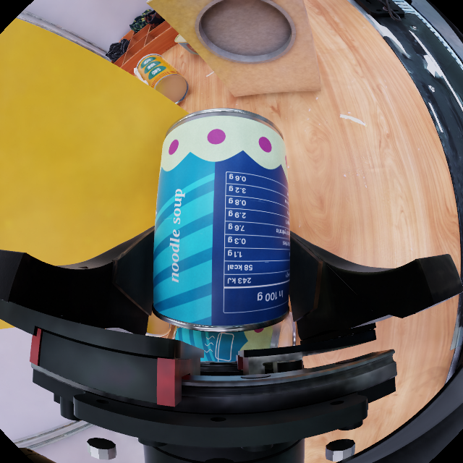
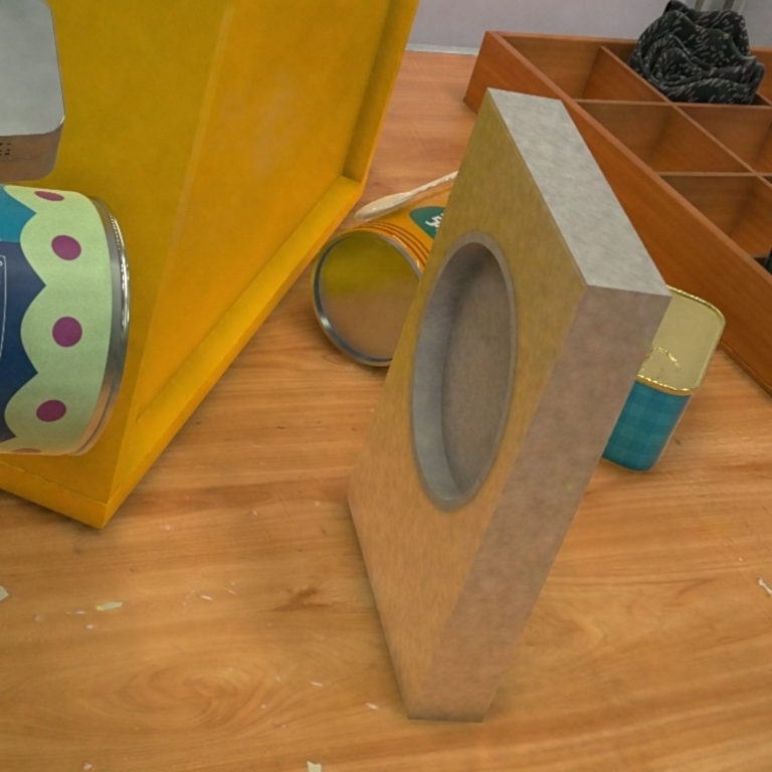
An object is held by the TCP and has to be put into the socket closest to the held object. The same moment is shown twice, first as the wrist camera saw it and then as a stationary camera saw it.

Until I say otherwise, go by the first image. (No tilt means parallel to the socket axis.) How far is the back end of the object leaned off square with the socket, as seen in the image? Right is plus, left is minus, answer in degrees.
6°

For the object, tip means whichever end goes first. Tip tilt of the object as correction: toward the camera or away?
As correction, the tip should be tilted 8° toward the camera.
